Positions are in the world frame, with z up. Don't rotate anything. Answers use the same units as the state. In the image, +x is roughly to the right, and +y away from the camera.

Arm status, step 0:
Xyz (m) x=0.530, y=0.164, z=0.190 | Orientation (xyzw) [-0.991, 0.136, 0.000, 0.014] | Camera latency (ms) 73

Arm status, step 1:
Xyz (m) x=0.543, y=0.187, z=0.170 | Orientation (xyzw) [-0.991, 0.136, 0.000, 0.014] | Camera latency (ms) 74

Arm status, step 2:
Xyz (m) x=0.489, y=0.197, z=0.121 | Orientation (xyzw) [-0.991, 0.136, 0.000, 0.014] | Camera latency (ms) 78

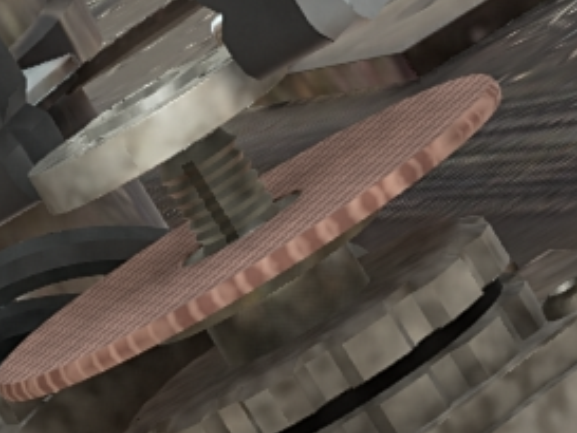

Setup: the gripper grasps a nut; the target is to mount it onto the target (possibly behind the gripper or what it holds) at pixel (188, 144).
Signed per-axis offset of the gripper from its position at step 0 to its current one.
x=-0.041, y=0.033, z=-0.069
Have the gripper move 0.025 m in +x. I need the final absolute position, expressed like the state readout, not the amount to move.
x=0.514, y=0.197, z=0.121
